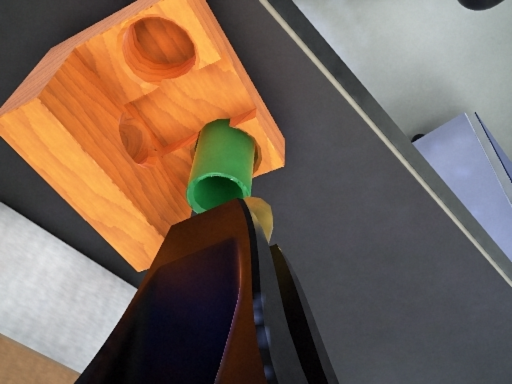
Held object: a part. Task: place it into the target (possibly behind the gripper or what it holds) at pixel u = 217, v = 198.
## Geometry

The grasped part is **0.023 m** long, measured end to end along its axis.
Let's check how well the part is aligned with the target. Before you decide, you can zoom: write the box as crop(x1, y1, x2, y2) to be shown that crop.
crop(150, 70, 370, 290)
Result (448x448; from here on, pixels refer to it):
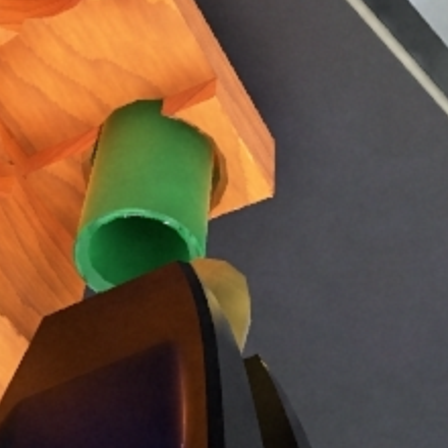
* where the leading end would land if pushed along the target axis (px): [218, 232]
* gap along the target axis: 9.0 mm
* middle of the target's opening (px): [137, 261]

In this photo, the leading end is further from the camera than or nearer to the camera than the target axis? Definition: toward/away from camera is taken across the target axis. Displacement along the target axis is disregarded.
nearer

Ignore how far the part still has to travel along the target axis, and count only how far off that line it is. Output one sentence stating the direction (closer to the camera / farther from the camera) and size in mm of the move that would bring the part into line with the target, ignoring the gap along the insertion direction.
Move it 6.9 mm farther from the camera.
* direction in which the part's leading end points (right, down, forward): [0.24, -0.72, 0.65]
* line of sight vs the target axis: 42.8 degrees
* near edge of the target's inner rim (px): [141, 218]

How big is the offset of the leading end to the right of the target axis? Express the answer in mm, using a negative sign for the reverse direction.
10.2

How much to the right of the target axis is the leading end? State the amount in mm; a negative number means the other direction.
10.2

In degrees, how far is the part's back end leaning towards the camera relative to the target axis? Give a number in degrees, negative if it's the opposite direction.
-8.1

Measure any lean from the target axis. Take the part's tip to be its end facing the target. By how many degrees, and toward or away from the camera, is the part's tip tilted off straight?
8.1 degrees, toward the camera.
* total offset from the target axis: 12.3 mm
